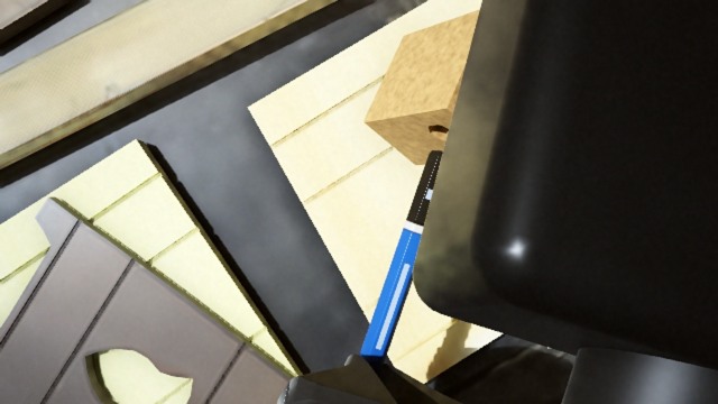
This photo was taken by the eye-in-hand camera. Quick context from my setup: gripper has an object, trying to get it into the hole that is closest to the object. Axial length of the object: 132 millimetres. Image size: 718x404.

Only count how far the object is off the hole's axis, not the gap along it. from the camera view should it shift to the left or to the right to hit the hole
to the left
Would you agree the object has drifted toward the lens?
Yes
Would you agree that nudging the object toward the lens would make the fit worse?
Yes
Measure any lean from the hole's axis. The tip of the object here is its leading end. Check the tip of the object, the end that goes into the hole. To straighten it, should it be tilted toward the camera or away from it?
Away from it
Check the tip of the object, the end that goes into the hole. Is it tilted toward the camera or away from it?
Toward the camera
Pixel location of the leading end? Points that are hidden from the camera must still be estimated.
[443, 151]
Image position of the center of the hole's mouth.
[441, 132]
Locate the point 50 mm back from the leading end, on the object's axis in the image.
[389, 307]
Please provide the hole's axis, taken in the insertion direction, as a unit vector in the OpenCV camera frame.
[0.39, -0.87, 0.29]
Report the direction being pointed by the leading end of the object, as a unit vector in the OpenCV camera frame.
[0.32, -0.95, -0.05]
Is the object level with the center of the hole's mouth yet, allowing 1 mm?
No
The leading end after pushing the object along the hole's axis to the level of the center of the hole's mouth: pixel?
[453, 127]
